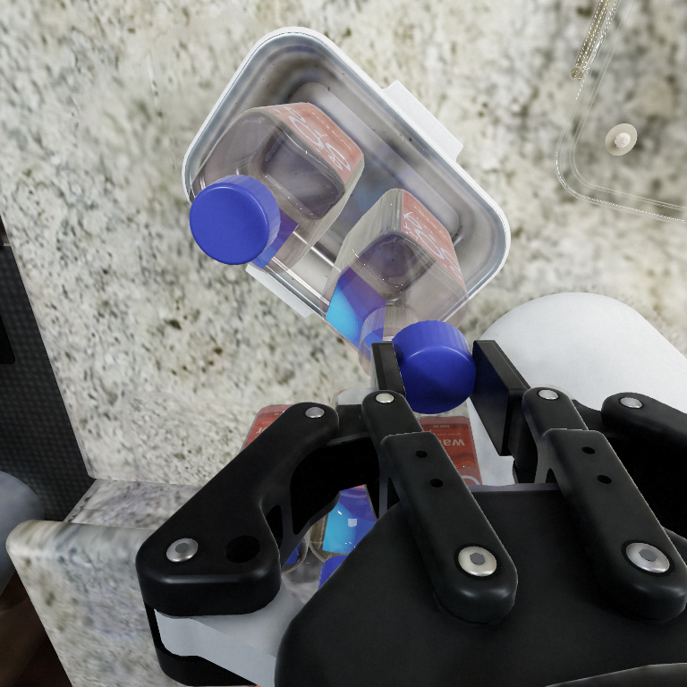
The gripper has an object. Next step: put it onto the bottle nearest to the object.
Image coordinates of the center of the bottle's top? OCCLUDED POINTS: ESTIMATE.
(389,355)
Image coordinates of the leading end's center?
(426,356)
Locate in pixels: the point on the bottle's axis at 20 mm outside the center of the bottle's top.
(388,382)
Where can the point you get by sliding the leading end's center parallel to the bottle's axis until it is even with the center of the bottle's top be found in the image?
(425,343)
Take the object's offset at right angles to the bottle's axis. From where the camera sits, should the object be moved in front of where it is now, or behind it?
behind
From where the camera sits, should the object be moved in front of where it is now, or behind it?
behind
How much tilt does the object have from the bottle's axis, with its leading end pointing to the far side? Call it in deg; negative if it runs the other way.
-6
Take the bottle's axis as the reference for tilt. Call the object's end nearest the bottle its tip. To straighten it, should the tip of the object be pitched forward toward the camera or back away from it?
The tip should be pitched back away from the camera.
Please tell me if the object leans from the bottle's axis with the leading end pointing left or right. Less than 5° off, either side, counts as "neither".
Left
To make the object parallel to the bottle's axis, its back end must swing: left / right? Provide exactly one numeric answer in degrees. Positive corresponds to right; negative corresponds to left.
-7
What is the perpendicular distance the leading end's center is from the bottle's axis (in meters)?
0.0152 m
